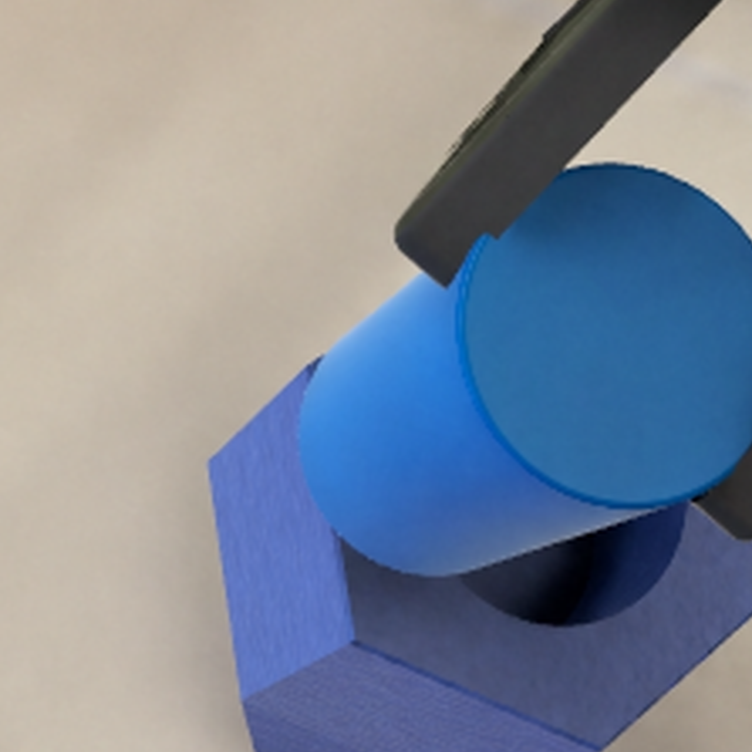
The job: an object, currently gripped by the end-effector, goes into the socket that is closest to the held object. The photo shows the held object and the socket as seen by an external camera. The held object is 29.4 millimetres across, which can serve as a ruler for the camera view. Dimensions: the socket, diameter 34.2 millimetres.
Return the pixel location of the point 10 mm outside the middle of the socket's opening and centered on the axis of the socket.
x=587, y=459
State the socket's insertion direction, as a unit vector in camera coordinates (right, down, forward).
[-0.37, 0.26, 0.89]
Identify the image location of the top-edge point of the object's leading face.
x=435, y=308
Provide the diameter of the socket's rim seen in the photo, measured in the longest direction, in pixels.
295 px
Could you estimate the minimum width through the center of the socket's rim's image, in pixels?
263 px
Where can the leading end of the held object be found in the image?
x=430, y=440
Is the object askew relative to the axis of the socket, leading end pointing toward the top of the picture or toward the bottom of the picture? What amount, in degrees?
Up, 5 degrees
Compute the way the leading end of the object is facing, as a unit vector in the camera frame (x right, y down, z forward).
[-0.32, 0.17, 0.93]
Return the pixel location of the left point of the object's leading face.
x=297, y=428
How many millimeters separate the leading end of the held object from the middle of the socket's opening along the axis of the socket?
11.3 mm
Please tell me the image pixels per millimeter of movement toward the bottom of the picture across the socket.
8.4
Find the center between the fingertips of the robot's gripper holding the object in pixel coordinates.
x=574, y=363
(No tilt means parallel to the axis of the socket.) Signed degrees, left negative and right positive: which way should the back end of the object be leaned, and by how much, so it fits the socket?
+3°
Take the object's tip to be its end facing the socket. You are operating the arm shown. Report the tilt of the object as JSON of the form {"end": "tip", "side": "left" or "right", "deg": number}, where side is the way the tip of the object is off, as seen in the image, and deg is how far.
{"end": "tip", "side": "right", "deg": 3}
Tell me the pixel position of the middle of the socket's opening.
x=553, y=479
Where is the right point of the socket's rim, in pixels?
x=687, y=492
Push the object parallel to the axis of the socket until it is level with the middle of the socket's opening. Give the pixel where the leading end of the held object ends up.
x=396, y=464
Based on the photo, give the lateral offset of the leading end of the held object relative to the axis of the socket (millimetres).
19.2 mm
